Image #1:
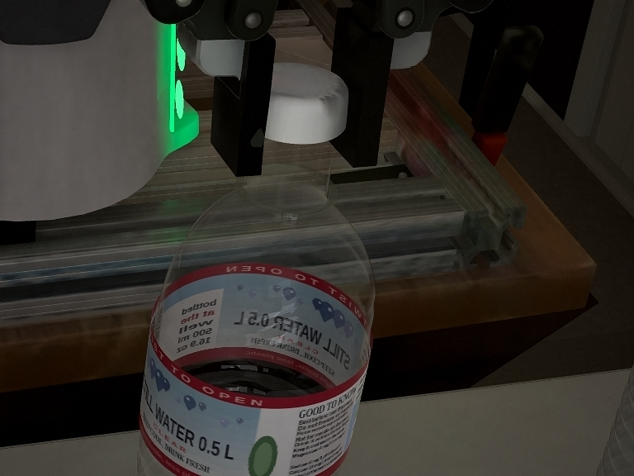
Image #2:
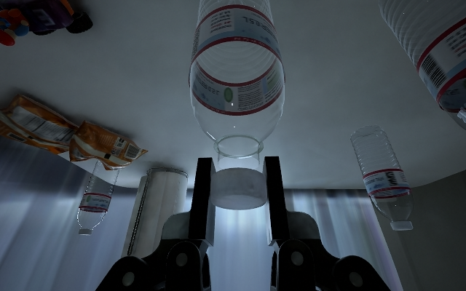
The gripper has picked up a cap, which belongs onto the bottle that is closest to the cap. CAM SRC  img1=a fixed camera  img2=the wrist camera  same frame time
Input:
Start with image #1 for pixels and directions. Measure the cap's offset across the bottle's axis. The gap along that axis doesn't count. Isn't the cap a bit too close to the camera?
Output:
No

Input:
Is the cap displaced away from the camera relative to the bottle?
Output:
Yes

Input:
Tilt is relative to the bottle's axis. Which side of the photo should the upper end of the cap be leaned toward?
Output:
The right.

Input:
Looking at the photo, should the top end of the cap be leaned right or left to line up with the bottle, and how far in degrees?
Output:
Right, 2°

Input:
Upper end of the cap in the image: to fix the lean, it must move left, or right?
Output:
right

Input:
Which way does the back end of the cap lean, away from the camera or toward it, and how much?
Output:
Away from the camera, 4 degrees.

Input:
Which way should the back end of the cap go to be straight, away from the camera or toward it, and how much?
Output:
Toward the camera, 4 degrees.

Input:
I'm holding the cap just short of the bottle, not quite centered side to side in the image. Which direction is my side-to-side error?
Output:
Leftward.

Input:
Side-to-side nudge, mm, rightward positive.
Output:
0.9 mm

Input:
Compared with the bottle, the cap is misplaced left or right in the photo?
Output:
Left
